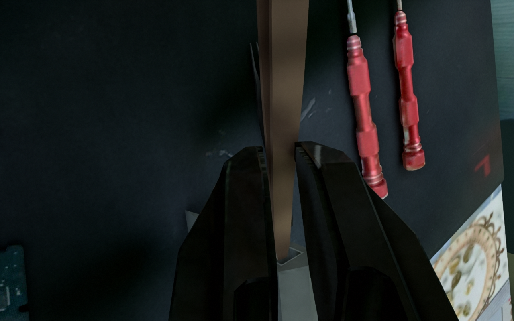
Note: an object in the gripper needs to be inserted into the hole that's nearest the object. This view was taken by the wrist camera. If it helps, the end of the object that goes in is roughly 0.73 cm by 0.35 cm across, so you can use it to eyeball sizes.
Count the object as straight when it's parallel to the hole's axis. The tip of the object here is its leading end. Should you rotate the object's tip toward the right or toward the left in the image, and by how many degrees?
Toward the right, 4°

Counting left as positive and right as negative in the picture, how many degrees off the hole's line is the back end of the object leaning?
-4°

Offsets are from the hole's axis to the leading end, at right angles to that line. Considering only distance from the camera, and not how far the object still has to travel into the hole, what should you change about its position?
Move it farther from the camera

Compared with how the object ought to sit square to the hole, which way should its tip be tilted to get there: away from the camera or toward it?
Toward it

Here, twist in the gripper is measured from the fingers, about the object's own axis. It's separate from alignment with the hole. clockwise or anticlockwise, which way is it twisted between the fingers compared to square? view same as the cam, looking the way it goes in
anticlockwise

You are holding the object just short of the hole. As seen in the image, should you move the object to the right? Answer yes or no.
Yes

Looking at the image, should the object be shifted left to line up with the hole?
No

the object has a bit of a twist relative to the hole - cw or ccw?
cw
